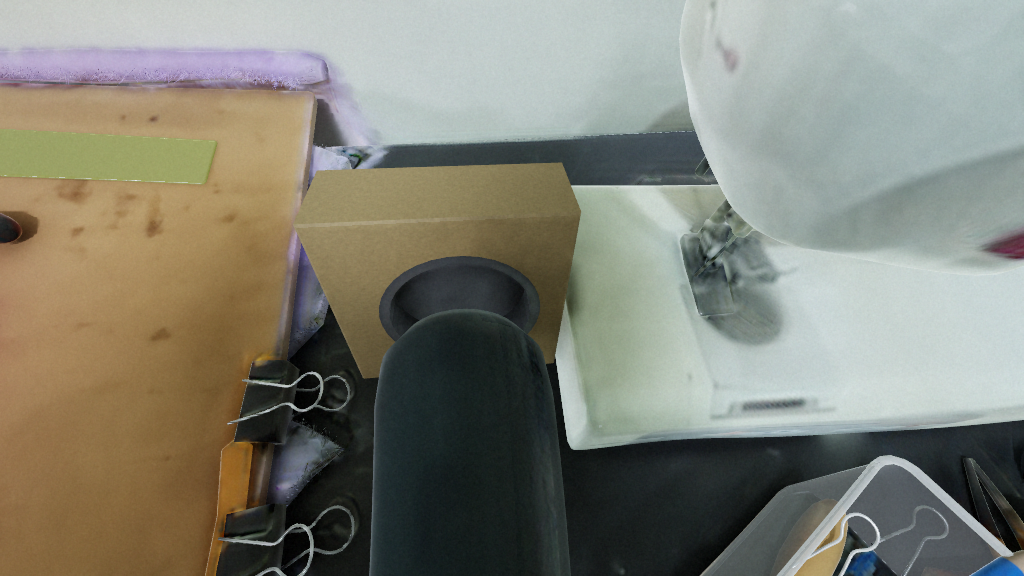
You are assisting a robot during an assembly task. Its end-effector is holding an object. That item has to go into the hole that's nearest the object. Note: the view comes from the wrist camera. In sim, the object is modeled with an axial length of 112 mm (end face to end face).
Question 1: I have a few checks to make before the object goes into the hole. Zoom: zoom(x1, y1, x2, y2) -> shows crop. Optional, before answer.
zoom(130, 116, 590, 576)
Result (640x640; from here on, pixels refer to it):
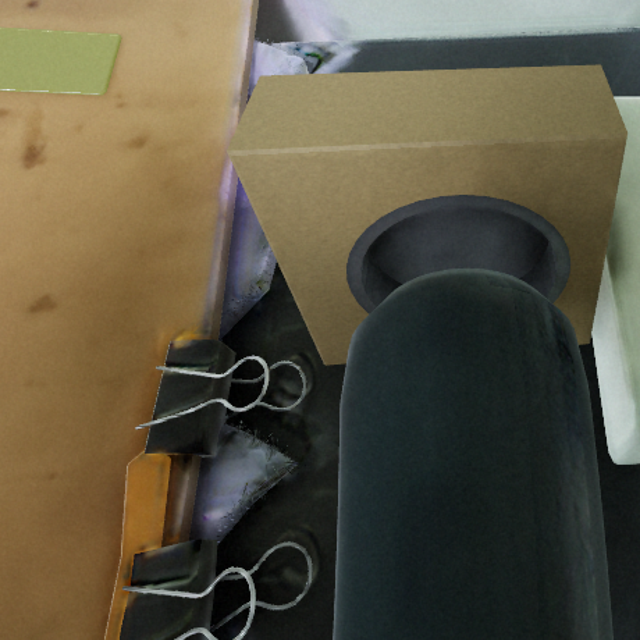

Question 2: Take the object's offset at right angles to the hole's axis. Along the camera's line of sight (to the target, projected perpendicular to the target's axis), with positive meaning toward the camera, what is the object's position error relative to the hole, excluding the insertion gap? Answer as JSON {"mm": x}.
{"mm": 6.3}

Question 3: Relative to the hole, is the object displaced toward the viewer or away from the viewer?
Toward the viewer

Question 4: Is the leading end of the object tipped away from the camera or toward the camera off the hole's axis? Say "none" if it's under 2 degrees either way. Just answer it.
none

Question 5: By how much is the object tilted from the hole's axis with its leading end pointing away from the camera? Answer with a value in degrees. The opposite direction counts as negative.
0

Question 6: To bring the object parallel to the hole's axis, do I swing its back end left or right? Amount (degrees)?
Right, 1 degree

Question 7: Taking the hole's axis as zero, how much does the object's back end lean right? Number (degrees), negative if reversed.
-1
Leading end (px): (464,320)
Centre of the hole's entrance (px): (461,277)
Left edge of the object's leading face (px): (376,324)
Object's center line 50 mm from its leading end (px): (468,549)
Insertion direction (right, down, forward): [-0.11, -0.72, 0.69]
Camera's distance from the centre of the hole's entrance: 15.2 cm
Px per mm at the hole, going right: 3.7
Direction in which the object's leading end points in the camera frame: [-0.10, -0.72, 0.69]
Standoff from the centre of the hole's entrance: 19.0 mm
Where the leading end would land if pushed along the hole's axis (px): (462,262)
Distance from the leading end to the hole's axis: 6.3 mm
